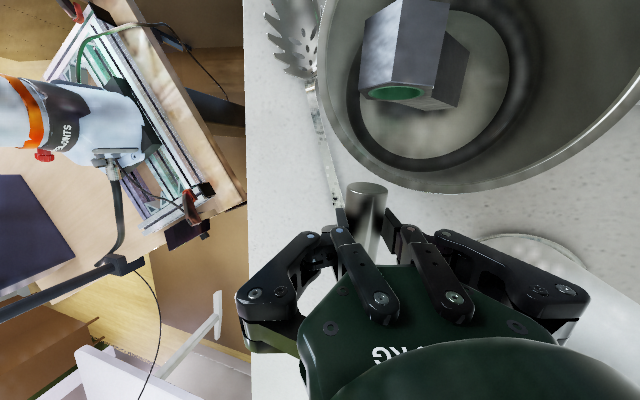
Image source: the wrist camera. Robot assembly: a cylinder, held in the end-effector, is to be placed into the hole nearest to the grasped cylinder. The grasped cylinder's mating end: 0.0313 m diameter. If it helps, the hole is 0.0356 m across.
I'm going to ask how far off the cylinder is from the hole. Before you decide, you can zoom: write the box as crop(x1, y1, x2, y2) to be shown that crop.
crop(220, 0, 480, 260)
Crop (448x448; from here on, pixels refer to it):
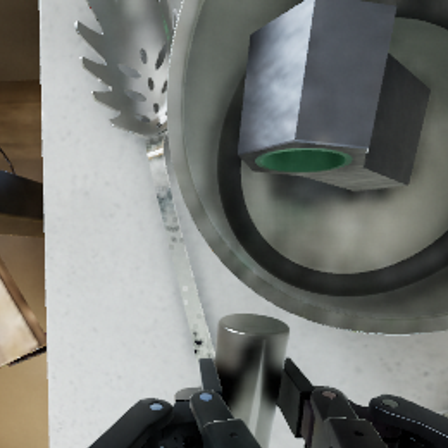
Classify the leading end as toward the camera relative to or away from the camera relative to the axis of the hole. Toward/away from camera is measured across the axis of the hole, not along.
toward
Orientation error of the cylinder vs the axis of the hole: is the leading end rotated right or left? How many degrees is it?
0°
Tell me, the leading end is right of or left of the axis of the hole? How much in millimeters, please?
10.6 mm left
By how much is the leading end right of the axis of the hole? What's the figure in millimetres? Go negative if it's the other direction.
-10.6
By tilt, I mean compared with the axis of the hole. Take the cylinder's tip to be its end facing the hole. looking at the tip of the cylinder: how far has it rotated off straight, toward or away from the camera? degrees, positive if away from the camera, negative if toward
-7°
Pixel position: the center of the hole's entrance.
[301, 162]
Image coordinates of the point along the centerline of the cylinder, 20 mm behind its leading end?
[248, 363]
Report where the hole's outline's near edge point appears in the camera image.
[304, 150]
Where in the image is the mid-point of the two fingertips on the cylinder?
[242, 375]
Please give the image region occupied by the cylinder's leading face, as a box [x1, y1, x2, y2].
[218, 312, 290, 334]
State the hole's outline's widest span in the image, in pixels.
85
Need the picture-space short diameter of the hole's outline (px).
21
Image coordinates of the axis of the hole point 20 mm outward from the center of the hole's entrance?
[294, 210]
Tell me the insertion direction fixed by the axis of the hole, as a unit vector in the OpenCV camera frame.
[0.07, -0.96, -0.26]
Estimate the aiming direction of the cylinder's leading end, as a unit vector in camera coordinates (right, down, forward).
[0.04, -0.93, -0.37]
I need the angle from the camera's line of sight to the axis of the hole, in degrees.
76
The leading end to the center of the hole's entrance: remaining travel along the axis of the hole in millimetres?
69.9 mm
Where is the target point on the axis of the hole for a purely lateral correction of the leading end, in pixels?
[278, 316]
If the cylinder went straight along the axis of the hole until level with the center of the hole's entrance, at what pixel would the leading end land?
[277, 145]
